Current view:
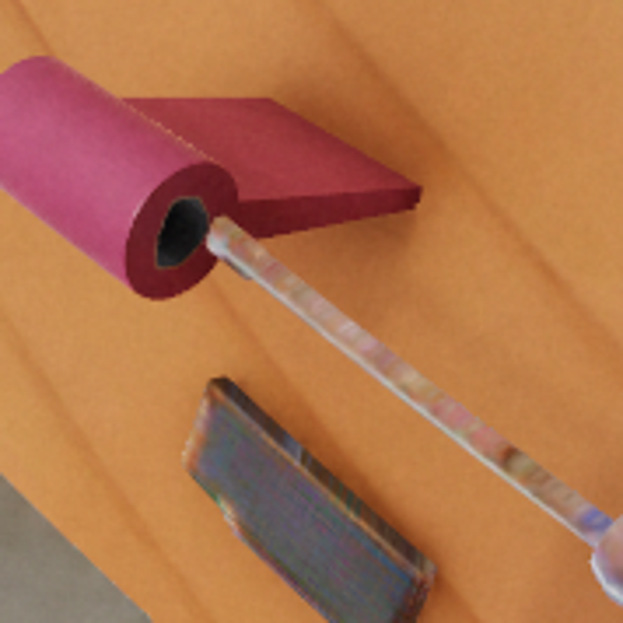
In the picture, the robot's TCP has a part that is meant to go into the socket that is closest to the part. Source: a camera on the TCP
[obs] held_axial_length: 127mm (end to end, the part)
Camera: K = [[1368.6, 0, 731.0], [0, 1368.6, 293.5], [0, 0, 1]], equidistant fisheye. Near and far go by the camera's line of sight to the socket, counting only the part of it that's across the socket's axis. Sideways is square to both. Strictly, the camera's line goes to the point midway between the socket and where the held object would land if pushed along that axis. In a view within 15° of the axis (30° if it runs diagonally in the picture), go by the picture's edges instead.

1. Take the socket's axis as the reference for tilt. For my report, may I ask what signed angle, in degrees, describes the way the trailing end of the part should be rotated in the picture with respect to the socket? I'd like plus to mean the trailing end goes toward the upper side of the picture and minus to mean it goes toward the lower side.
+4°

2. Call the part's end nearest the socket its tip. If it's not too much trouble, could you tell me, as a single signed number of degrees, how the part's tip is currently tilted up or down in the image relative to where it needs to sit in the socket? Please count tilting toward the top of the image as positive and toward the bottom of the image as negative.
+4°

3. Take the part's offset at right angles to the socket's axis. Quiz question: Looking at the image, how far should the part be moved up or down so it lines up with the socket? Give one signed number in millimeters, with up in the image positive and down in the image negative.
-2.7 mm

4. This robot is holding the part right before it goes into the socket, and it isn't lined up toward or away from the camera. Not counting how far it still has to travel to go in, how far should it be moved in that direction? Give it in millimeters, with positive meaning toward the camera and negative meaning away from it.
+4.6 mm

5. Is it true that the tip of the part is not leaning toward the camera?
No

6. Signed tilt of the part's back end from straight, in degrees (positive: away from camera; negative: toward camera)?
+3°

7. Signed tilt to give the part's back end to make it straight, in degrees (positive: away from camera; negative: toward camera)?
-3°
